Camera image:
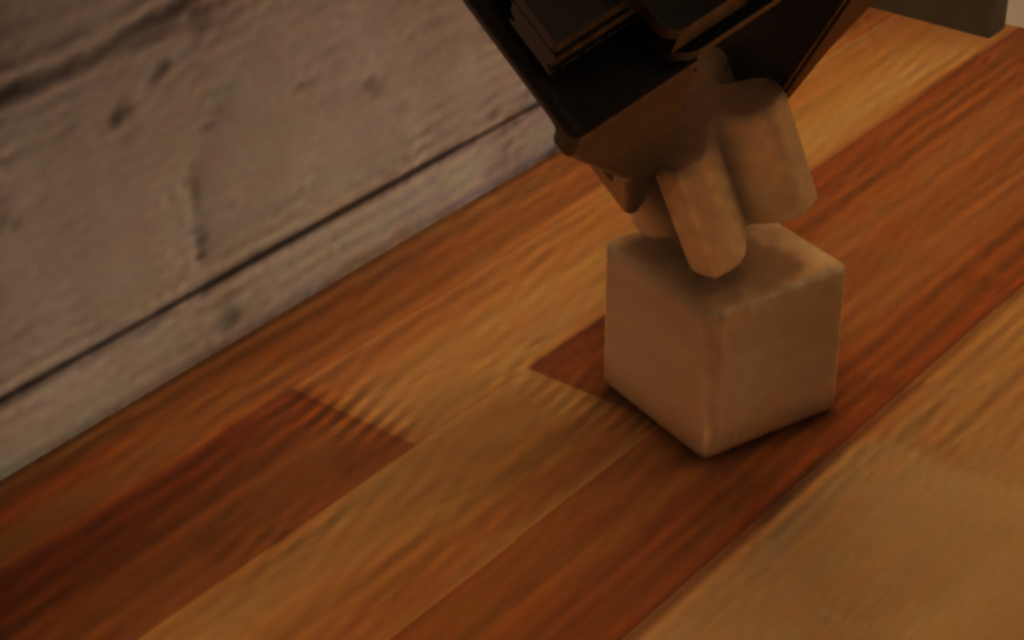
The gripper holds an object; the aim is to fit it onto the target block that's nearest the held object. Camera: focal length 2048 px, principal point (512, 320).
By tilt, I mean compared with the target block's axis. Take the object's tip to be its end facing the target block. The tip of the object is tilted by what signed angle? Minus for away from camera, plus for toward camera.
-14°
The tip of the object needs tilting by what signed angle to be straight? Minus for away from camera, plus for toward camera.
+14°
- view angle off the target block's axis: 61°
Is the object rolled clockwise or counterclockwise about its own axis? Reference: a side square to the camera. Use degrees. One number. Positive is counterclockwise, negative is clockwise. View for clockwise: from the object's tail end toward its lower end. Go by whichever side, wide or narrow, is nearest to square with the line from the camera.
27
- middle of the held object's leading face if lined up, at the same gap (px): (727, 213)
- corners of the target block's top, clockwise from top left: (603, 238), (738, 193), (849, 262), (711, 312)
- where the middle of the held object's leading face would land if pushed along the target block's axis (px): (723, 249)
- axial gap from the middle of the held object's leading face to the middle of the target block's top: 7.3 mm
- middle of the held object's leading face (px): (725, 212)
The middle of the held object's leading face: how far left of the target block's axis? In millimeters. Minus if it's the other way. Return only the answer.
0.3
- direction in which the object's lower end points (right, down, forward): [0.32, 0.69, 0.65]
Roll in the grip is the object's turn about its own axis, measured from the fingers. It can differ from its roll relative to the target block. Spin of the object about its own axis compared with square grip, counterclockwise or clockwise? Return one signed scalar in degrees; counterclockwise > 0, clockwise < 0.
3
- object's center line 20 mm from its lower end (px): (695, 125)
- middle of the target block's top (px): (725, 250)
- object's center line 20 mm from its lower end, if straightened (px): (731, 106)
